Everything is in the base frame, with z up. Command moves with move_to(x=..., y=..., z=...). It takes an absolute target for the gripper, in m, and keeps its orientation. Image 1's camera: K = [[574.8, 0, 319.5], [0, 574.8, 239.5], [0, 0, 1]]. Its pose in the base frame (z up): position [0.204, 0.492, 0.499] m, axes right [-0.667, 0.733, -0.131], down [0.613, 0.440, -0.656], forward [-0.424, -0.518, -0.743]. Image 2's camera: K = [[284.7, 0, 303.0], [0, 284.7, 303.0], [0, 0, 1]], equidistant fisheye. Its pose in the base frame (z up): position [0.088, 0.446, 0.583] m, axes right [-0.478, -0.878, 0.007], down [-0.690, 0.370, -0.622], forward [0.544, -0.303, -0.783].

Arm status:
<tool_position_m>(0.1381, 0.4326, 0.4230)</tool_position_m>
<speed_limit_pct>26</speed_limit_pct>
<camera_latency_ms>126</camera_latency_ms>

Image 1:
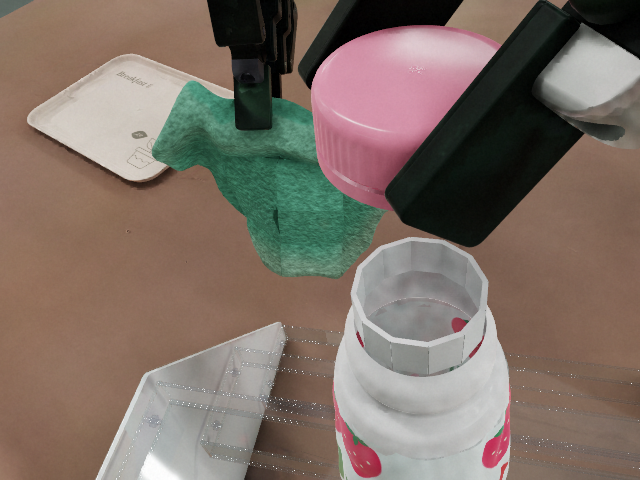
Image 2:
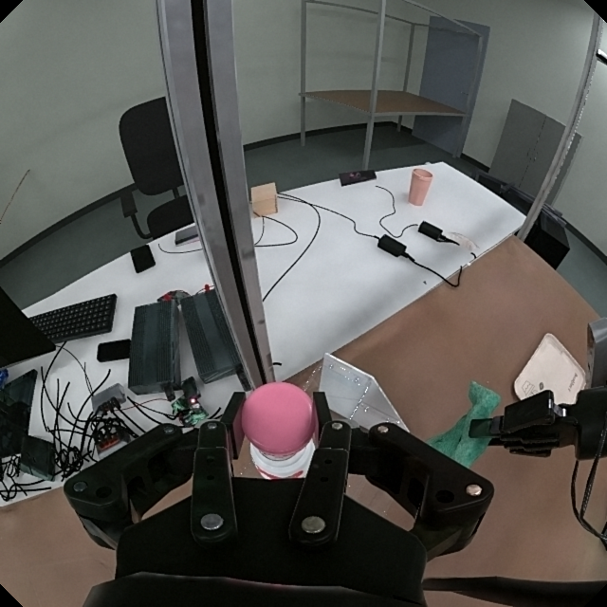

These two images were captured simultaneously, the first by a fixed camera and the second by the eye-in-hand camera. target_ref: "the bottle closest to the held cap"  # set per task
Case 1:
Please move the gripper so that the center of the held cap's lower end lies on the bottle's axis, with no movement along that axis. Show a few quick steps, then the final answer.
Now at (0.1381, 0.4326, 0.4230)
Move by (0.0037, 0.0036, 0.0000)
x: 0.1381 + 0.0037 = 0.1418
y: 0.4326 + 0.0036 = 0.4362
z: 0.4230 + 0.0000 = 0.4230
Final answer: move_to(x=0.1418, y=0.4362, z=0.4230)
